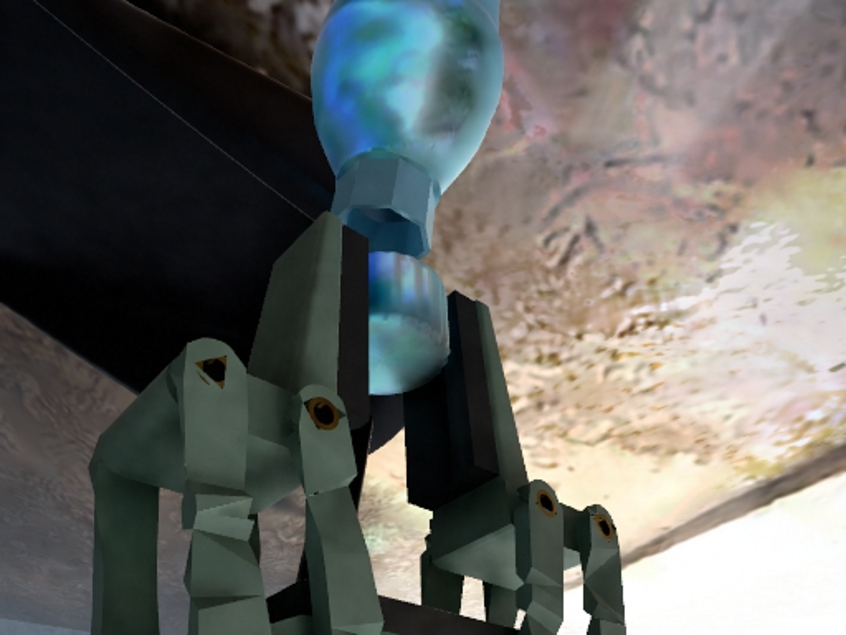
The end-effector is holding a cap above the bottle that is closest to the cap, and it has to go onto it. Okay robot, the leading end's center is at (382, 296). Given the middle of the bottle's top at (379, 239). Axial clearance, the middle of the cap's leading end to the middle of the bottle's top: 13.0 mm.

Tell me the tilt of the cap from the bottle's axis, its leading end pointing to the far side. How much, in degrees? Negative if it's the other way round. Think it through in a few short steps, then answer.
Leading end at (382, 296)
10 mm back along its center line: (382, 327)
If it were straight, that would be at (376, 329)
The difference has a component of 2.6 px to the near side
At about 2.28 px/mm, that's 2.6 / 2.28 = 1.1 mm
Its tail end leans asin(1.1 / 10) = 6° that way, so its leading end points to the far side
Final answer: 6
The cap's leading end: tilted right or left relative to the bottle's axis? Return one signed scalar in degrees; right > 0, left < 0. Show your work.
Leading end at (382, 296)
10 mm back along its center line: (382, 327)
If it were straight, that would be at (376, 329)
The difference has a component of 5.0 px right
At about 4.17 px/mm, that's 5.0 / 4.17 = 1.2 mm
Its tail end leans asin(1.2 / 10) = 7° that way, so its leading end points left
Final answer: -7
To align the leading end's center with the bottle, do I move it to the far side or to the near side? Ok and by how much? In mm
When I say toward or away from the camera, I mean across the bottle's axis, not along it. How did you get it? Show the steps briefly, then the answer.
Leading end at (382, 296), bottle at (379, 239)
Gap along the axis ≈ 13.0 mm
Pushed straight on, it lands at (388, 256)
Its miss has a component of 14.9 px to the far side
Scale that way ≈ 2.51 px/mm
Offset = 14.9 / 2.51 = 5.9 mm
Final answer: Near side, 5.9 mm
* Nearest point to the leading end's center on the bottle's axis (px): (371, 279)
